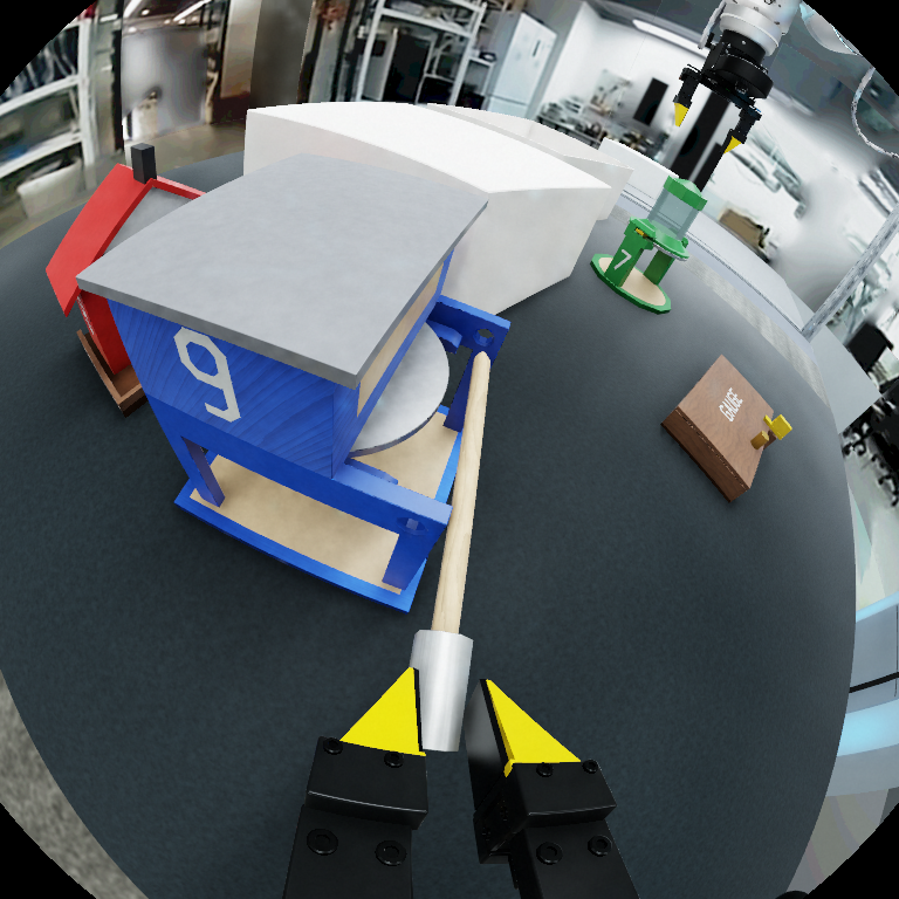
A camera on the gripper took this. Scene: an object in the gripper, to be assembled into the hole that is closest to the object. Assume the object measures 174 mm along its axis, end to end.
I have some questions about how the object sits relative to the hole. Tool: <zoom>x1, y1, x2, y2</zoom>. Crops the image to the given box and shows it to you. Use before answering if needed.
<zoom>410, 280, 530, 400</zoom>
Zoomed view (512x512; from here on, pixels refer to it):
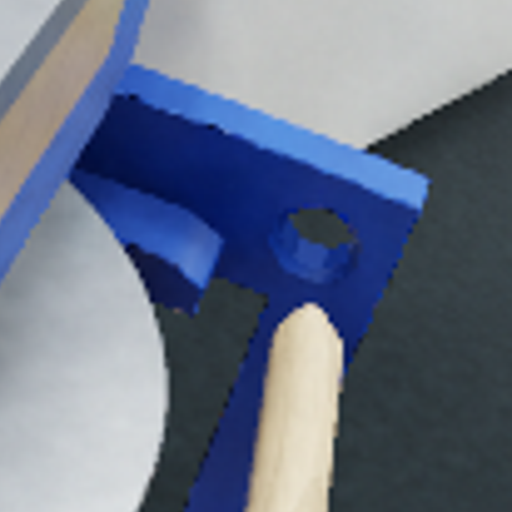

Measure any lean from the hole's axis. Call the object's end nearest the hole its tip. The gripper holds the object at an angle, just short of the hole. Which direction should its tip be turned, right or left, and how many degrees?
Right, 8 degrees

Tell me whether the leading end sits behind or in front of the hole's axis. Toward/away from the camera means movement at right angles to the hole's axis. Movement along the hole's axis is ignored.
in front

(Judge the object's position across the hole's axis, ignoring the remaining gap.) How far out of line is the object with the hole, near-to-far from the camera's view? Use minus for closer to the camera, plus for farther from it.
-3.4 mm

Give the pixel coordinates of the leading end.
[310, 316]

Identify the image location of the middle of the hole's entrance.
[316, 243]

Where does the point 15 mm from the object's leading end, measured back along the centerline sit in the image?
[300, 393]

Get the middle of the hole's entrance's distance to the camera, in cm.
22.2 cm

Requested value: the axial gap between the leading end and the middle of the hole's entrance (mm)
19.0

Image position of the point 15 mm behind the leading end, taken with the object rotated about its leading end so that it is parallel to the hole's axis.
[282, 392]

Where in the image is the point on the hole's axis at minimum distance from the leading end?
[283, 328]

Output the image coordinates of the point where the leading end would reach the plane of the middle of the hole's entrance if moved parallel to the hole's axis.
[341, 230]
